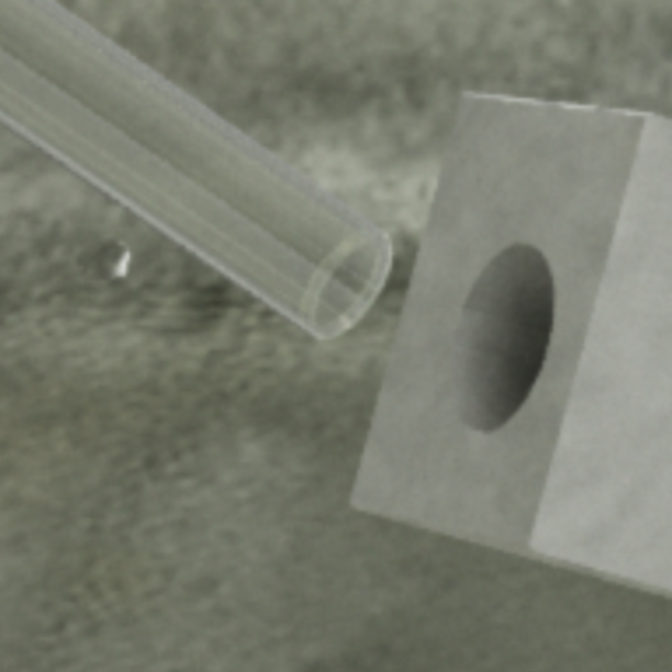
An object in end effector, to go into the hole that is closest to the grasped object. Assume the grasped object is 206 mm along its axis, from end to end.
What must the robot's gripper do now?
Swing the object's tail end 16° down in the image, pivoting on its leading end. Move the object 5.0 mm farther from the camera. Then guide it straight in.
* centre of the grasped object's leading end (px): [351, 286]
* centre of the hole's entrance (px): [501, 337]
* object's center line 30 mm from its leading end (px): [57, 83]
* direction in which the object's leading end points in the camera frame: [0.72, 0.51, 0.46]
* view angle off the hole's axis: 62°
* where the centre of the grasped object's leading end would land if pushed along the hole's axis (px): [532, 341]
